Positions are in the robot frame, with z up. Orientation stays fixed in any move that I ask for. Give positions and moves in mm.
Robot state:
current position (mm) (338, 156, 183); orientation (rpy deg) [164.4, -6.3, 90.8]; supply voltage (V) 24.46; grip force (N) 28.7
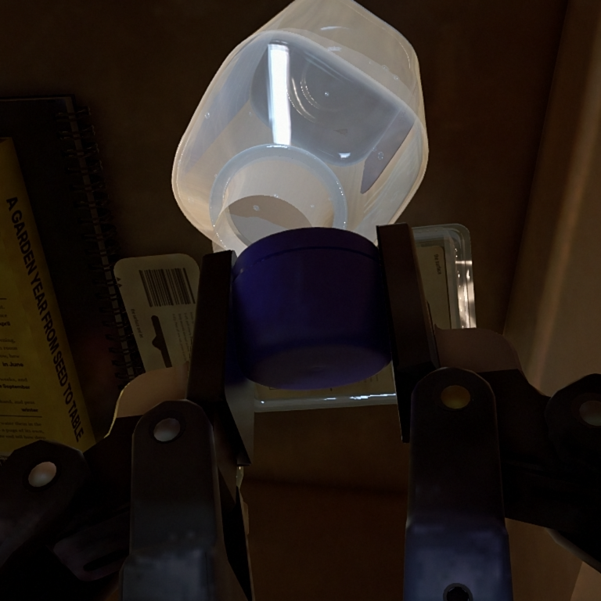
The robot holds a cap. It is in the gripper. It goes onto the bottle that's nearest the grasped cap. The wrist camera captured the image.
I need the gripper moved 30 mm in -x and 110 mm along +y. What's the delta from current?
(-30, 110, 0)
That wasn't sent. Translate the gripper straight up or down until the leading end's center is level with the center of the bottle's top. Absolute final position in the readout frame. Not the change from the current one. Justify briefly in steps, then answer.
Now at (338, 156, 183)
Move by (0, 0, -11)
x: 338 + 0 = 338
y: 156 + 0 = 156
z: 183 - 11 = 172
Answer: (338, 156, 172)
